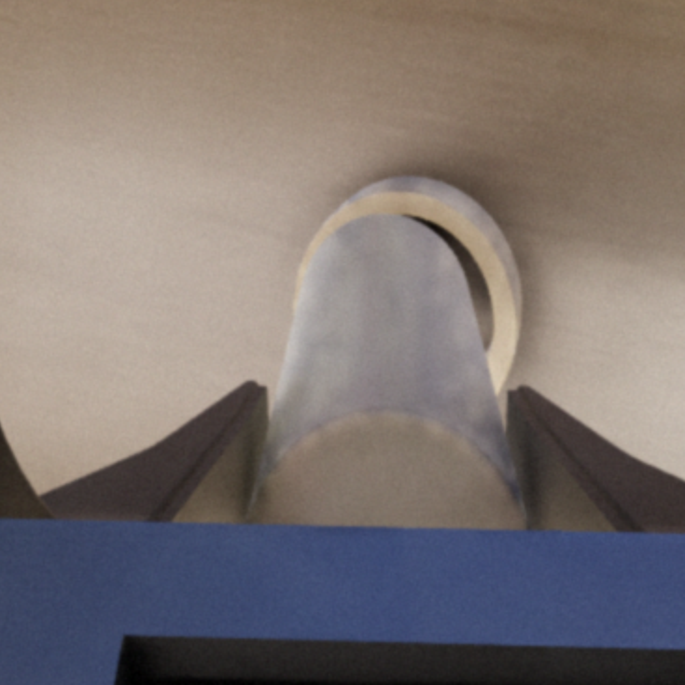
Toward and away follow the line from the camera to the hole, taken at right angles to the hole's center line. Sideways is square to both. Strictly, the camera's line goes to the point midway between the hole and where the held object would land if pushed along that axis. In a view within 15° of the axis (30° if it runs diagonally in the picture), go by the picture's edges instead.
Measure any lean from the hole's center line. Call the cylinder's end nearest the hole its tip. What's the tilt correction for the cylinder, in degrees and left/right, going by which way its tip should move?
9° right
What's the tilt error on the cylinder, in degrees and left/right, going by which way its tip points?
9° left
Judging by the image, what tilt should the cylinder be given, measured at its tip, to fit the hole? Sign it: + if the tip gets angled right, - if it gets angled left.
9°
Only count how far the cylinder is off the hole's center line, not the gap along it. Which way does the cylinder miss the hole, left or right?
left
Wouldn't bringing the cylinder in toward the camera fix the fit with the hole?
No
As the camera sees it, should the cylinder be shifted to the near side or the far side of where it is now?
the far side
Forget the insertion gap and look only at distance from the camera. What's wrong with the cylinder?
Too close to the camera.
